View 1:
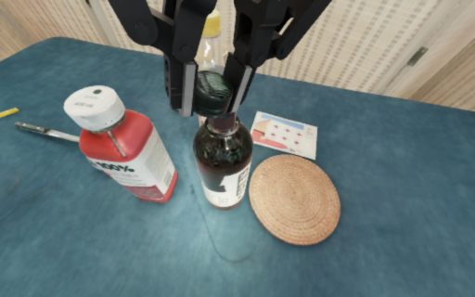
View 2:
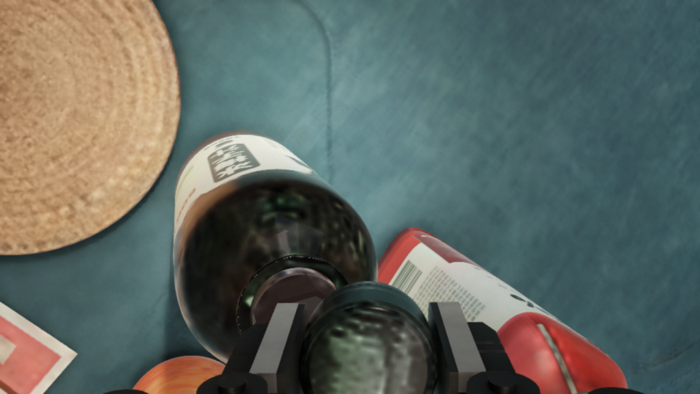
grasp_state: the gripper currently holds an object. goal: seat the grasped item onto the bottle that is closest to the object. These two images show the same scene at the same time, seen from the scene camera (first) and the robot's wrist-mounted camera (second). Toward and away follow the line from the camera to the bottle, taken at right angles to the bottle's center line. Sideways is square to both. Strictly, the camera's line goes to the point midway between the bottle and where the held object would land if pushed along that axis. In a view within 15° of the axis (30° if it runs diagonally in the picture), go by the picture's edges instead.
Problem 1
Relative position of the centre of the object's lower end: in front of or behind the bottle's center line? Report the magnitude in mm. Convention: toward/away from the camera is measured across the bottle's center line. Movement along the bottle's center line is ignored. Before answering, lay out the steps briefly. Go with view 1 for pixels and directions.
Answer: View 1: leading end at (207, 103), bottle at (222, 108)
View 2: leading end at (367, 342), bottle at (308, 337)
Let g be the gap along the axis, d the offset away from view 1's camera, and s the offset to the right in view 1
s ≈ -10.6 mm
In view 1 it looks 3.8 mm out along the axis: 0.73 g + 0.68 d + 0.03 s = 3.8
In view 2 it looks 11.9 mm across the axis (right is positive): -0.66 d - 0.75 s = 11.9
Solving: g = 11.2 mm, d = -6.0 mm
=> 6.0 mm in front
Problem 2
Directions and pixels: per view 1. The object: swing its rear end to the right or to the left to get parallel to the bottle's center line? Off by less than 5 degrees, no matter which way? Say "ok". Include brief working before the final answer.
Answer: Leading end at (207, 103)
10 mm back along its center line: (210, 92)
If it were straight, that would be at (206, 92)
The difference has a component of 4.1 px to the right
At about 1.46 px/mm, that's 4.1 / 1.46 = 2.8 mm
Its rear end leans asin(2.8 / 10) = 16° that way, so its leading end points to the left
=> Left
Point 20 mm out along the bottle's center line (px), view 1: (221, 88)
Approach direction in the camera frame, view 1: [-0.05, 0.56, 0.83]
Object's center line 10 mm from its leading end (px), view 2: (368, 357)
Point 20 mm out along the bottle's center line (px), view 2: (325, 373)
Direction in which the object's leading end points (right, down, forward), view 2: [0.02, -0.11, 0.99]
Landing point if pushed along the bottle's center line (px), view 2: (355, 324)
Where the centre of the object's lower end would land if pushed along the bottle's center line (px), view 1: (209, 114)
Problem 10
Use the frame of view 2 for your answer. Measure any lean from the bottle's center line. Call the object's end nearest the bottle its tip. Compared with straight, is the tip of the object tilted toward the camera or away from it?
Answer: The tip is tilted 12° away from the camera.
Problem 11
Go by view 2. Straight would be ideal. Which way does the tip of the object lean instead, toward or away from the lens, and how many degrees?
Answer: Away from the lens, 12°
